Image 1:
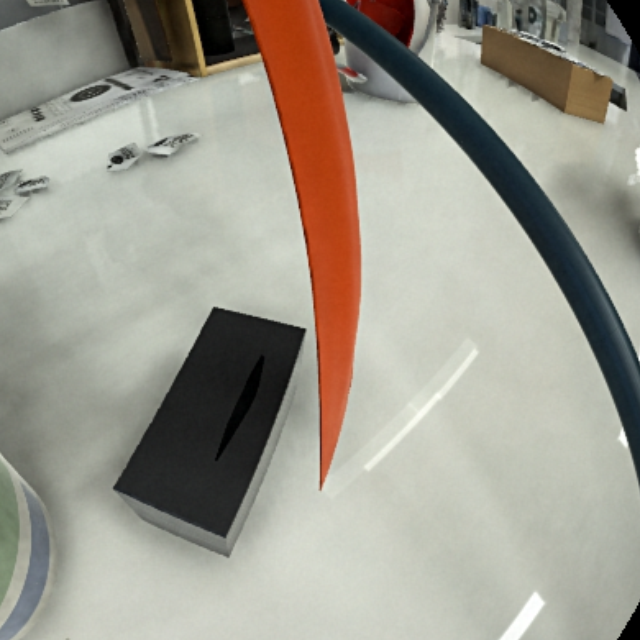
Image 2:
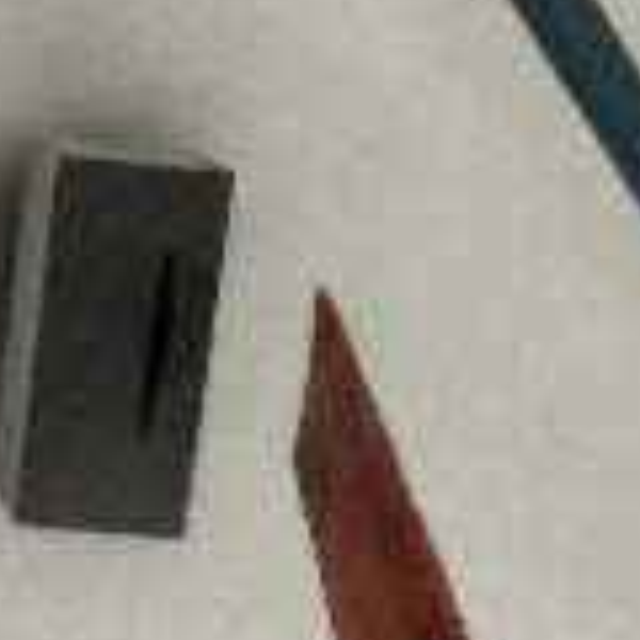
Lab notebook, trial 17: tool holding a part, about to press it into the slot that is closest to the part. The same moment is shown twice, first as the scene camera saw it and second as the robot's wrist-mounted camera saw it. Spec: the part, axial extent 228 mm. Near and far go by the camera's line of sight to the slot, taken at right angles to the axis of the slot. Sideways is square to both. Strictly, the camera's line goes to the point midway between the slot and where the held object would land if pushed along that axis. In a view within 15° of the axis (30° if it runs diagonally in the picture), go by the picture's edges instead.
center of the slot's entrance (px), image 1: (243, 405)
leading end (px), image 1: (339, 431)
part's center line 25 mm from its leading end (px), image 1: (342, 348)
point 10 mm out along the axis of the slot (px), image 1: (243, 379)
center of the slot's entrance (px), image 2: (158, 348)
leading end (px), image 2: (307, 372)
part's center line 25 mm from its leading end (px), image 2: (318, 406)
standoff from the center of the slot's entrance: 2.8 mm
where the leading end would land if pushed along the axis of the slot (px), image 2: (302, 368)
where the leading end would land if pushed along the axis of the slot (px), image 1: (336, 437)

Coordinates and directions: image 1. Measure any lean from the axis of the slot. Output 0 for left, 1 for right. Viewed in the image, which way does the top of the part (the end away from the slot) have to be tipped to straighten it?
1

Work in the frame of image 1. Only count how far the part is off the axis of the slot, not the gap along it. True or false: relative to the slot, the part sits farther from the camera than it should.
False

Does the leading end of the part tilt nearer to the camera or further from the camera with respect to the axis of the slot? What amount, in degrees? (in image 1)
0.8 degrees nearer

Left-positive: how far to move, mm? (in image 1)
20.3 mm

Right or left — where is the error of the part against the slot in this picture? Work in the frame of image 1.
Right

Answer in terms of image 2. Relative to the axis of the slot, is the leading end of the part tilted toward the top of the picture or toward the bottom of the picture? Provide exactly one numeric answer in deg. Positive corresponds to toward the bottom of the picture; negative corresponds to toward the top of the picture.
0.7
